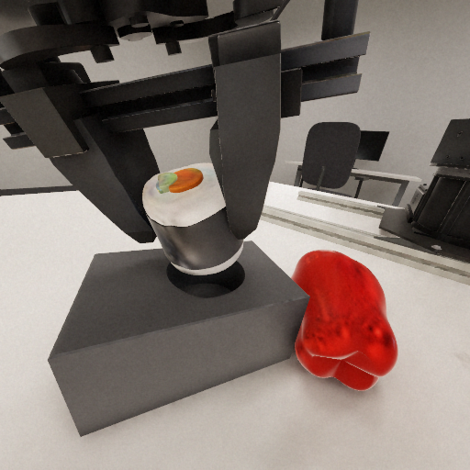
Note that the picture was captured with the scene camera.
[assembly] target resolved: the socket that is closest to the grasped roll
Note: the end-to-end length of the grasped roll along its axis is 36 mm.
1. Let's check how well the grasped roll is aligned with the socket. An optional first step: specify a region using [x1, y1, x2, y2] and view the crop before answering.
[100, 140, 310, 350]
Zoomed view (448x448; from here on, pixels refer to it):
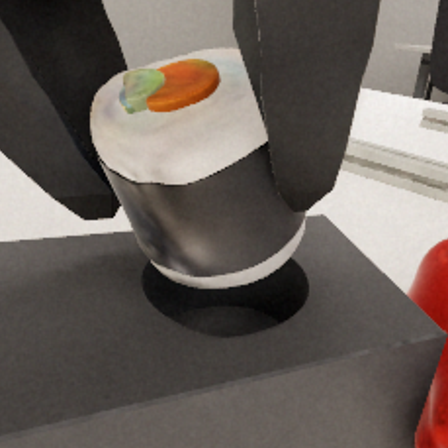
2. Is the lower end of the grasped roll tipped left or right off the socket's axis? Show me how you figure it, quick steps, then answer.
Lower end at (227, 230)
30 mm back along its center line: (182, 103)
If it were straight, that would be at (234, 86)
The difference has a component of 48.5 px left
At about 5.78 px/mm, that's 48.5 / 5.78 = 8.4 mm
Its tail end leans asin(8.4 / 30) = 16° that way, so its lower end points right
Final answer: right
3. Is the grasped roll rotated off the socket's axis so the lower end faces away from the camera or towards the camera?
away
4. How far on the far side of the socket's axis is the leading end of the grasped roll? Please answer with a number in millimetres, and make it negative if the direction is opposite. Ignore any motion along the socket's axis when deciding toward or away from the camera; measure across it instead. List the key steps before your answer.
Lower end at (227, 230), socket at (225, 277)
Gap along the axis ≈ 12.3 mm
Pushed straight in, it lands at (224, 278)
Its miss has a component of 1.3 px towards the camera
Scale that way ≈ 2.55 px/mm
Offset = 1.3 / 2.55 = 0.5 mm
Final answer: -0.5
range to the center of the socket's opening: 9.7 cm
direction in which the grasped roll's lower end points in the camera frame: [0.15, 0.75, 0.65]
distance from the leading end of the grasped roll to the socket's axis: 0.5 mm
